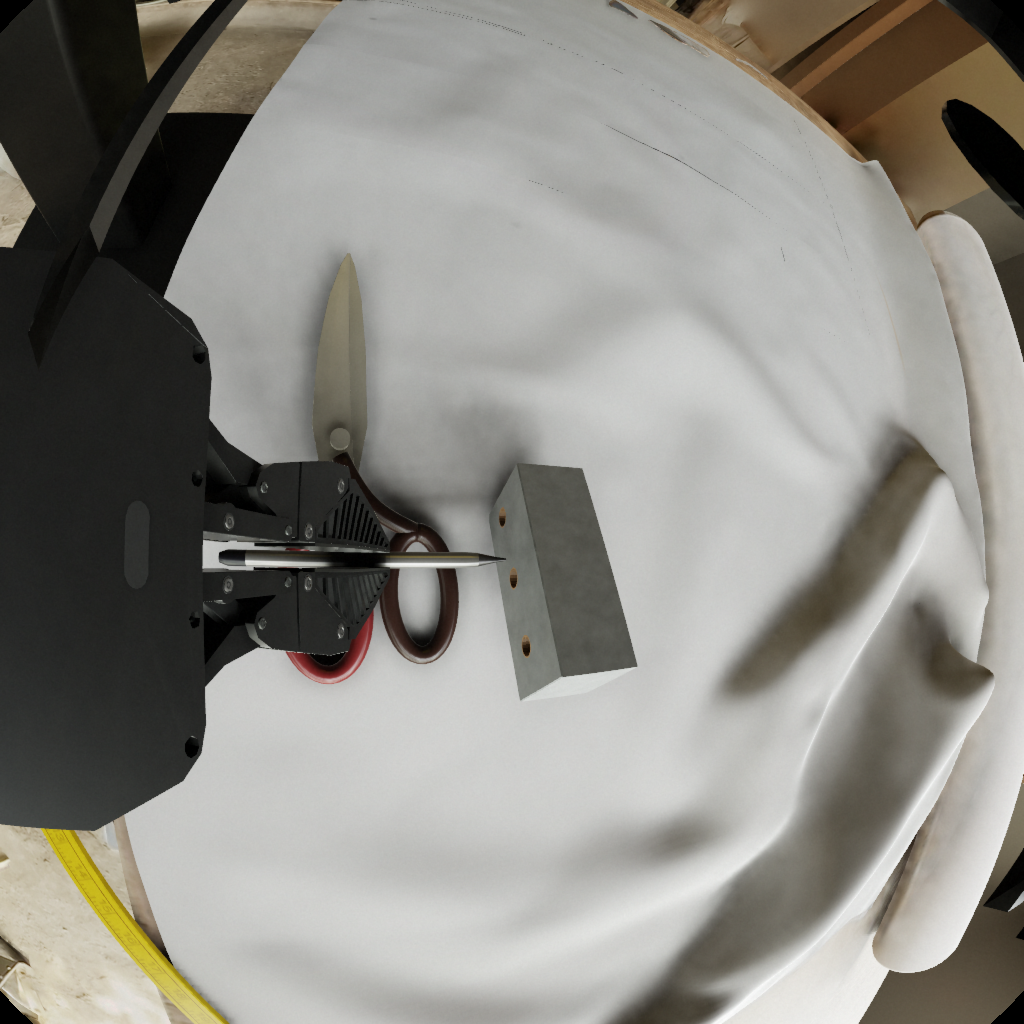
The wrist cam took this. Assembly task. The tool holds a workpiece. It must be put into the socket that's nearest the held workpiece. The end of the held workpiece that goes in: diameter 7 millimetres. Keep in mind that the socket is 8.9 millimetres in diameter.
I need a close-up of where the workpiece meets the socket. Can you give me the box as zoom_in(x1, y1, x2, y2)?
zoom_in(440, 490, 540, 590)
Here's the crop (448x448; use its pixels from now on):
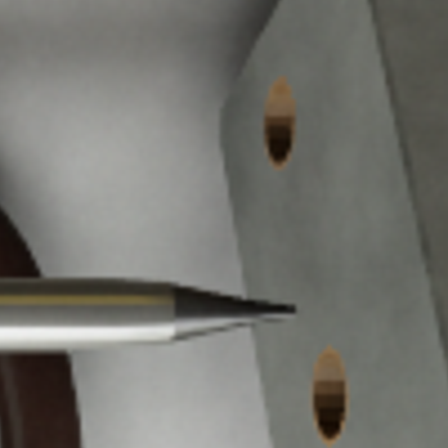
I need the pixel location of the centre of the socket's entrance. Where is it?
(329, 396)
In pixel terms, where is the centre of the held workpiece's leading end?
(297, 311)
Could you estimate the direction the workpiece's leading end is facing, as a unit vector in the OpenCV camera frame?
[0.95, 0.02, 0.31]
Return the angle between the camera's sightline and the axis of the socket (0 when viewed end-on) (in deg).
69°
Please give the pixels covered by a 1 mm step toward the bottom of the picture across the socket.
9.7
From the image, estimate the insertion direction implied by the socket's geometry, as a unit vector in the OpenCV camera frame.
[0.93, 0.03, 0.36]
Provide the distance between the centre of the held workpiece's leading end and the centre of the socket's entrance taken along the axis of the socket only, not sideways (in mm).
1.8 mm
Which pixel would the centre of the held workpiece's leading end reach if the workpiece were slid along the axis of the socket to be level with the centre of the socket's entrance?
(313, 311)
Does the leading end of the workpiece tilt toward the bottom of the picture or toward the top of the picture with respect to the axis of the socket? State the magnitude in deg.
Up, 1°
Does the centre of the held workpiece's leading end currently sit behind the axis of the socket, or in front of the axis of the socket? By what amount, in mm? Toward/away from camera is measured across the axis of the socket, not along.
Behind, 4.3 mm
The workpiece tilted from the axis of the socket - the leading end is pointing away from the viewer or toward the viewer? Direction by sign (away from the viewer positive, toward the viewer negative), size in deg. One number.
-3
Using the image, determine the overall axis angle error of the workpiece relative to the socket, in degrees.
3°
